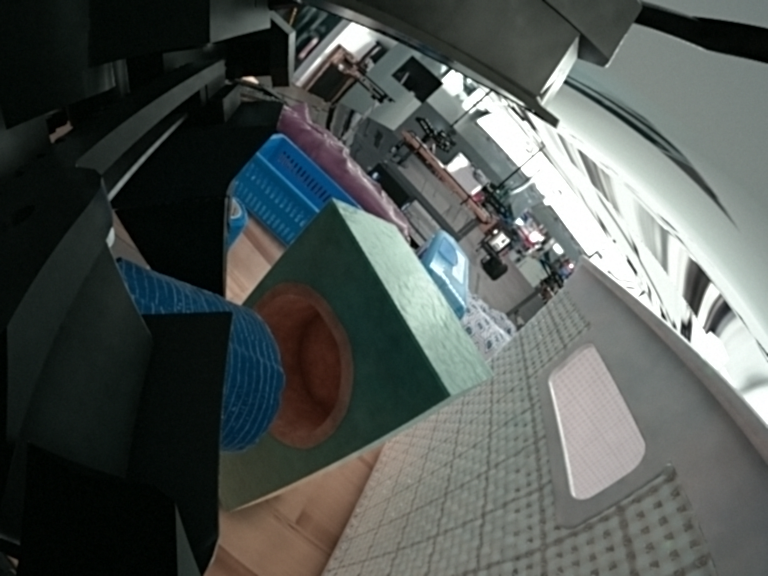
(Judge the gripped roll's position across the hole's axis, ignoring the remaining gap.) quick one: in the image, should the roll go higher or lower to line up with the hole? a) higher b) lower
a

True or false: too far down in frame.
True

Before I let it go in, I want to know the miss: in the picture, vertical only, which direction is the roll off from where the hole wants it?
Down

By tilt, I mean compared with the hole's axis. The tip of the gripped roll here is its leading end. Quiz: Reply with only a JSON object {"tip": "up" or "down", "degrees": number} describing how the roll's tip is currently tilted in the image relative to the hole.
{"tip": "down", "degrees": 14}

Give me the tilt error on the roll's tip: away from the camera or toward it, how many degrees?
Away from the camera, 4°

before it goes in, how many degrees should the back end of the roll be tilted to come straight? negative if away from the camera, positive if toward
-4°

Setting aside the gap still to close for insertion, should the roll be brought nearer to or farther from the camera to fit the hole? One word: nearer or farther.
farther

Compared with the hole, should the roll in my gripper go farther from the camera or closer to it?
It should go farther from the camera.
